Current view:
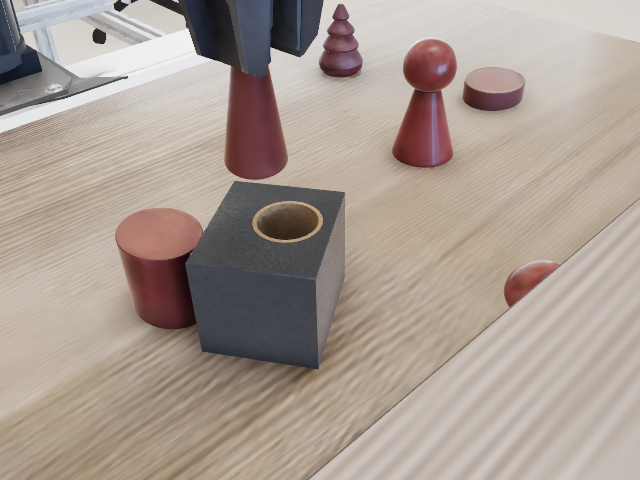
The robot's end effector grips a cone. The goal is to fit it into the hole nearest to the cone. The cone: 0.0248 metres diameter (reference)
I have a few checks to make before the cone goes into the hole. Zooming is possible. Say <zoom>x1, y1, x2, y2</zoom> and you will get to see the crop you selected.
<zoom>120, 0, 400, 280</zoom>
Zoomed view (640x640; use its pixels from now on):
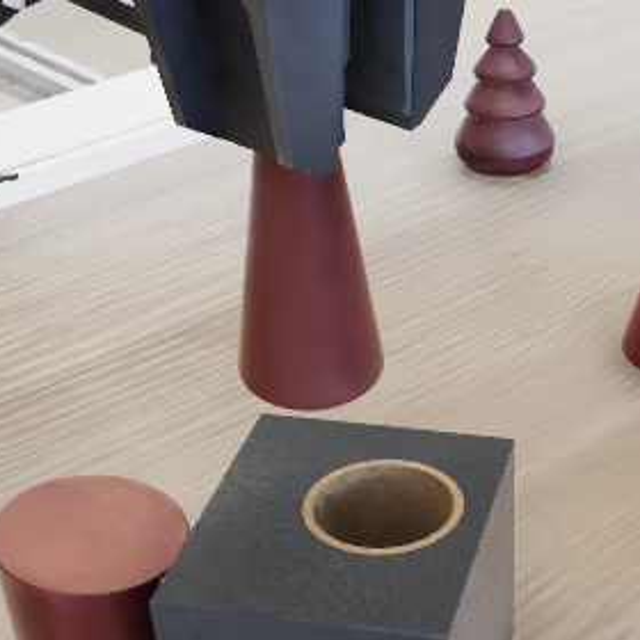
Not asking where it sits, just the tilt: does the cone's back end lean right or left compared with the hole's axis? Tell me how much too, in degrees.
right, 1°
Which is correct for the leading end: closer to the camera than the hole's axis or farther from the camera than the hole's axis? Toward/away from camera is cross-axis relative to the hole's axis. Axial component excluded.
farther
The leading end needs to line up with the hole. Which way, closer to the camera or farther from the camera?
closer
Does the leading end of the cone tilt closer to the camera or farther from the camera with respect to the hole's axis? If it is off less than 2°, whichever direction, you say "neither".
farther
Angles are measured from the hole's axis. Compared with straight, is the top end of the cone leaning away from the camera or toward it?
Toward
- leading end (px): (311, 362)
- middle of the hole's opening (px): (383, 505)
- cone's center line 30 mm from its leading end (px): (300, 215)
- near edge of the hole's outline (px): (387, 548)
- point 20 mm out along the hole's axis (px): (377, 411)
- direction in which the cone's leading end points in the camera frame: [-0.02, 0.67, 0.74]
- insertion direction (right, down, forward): [0.02, 0.79, 0.61]
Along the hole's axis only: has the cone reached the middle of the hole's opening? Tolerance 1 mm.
no
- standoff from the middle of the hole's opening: 0.0286 m
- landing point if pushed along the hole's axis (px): (323, 499)
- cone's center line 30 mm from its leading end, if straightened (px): (296, 197)
